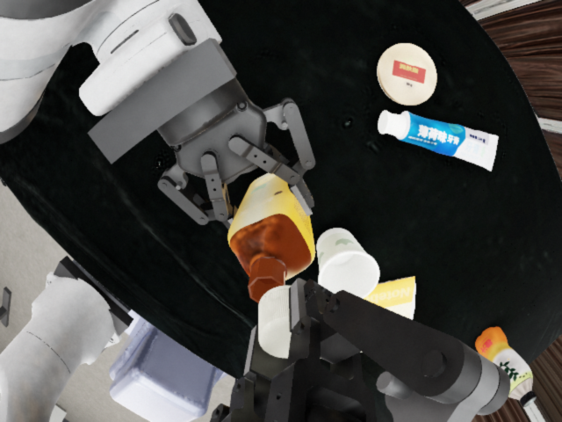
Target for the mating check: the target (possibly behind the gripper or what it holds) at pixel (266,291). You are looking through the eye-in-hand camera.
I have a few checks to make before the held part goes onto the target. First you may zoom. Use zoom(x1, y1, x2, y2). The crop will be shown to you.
zoom(200, 220, 350, 370)
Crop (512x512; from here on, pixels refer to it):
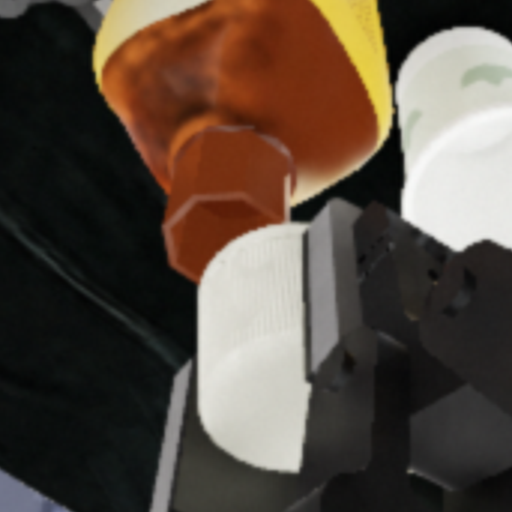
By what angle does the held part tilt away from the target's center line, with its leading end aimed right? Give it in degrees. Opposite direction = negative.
-4.8
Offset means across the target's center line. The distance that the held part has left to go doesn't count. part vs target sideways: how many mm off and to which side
11.3 mm, right
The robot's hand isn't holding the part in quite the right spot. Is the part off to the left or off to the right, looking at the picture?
It's off to the right.
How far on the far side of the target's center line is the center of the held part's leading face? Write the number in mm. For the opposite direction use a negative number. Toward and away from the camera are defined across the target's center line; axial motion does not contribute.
-5.2
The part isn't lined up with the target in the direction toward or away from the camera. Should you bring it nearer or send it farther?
Farther
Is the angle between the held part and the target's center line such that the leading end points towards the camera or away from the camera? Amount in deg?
Away, 0.7°
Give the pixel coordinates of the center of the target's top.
[226, 243]
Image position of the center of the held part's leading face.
[290, 296]
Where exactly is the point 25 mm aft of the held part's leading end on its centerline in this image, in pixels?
[303, 407]
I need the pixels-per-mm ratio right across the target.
5.6
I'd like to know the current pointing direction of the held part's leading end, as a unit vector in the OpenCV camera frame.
[-0.06, -0.34, 0.94]
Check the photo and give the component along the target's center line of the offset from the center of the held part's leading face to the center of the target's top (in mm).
20.3 mm
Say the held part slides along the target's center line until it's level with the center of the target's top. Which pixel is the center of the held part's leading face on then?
[291, 224]
